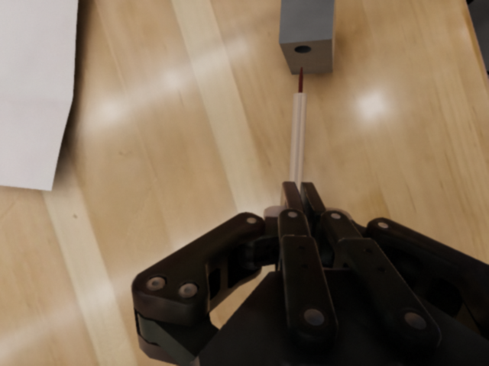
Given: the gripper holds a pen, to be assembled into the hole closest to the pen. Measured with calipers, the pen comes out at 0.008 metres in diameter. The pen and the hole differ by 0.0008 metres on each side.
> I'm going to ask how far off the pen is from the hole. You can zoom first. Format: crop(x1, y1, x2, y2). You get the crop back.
crop(260, 30, 360, 130)
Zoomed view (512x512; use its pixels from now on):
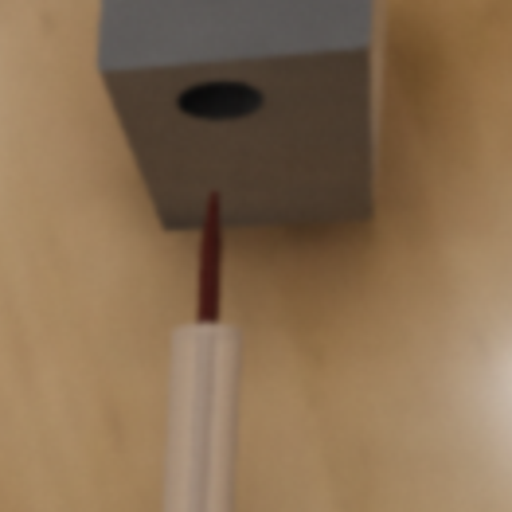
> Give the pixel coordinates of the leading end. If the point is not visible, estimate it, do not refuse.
(214, 192)
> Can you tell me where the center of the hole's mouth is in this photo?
(220, 101)
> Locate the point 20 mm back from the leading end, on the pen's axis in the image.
(205, 368)
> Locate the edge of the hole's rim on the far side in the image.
(219, 119)
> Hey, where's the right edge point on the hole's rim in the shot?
(264, 100)
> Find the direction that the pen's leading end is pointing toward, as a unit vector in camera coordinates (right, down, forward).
[0.05, -1.00, -0.02]
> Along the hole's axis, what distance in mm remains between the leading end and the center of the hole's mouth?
10 mm
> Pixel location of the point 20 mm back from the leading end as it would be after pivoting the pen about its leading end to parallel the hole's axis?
(203, 367)
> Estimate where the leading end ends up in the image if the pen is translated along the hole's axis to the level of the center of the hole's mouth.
(219, 107)
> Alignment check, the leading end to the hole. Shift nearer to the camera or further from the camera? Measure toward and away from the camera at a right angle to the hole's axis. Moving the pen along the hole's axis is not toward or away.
Nearer
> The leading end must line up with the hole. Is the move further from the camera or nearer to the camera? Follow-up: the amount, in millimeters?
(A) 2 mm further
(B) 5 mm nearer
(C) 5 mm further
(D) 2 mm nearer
D
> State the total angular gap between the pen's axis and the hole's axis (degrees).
0.6°
